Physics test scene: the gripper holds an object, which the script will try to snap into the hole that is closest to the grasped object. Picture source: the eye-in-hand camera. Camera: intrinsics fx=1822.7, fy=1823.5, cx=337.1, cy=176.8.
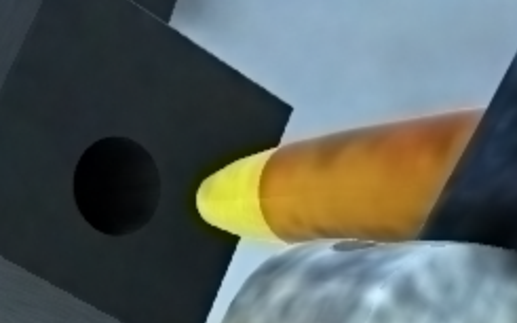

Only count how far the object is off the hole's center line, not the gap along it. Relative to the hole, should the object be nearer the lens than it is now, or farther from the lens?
Farther

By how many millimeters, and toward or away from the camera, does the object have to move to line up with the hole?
2.0 mm away from the camera.

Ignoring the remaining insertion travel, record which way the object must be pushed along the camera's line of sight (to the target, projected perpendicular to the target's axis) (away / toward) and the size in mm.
Away, 2.0 mm

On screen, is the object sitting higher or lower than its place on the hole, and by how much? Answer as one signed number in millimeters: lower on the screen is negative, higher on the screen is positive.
-2.6 mm
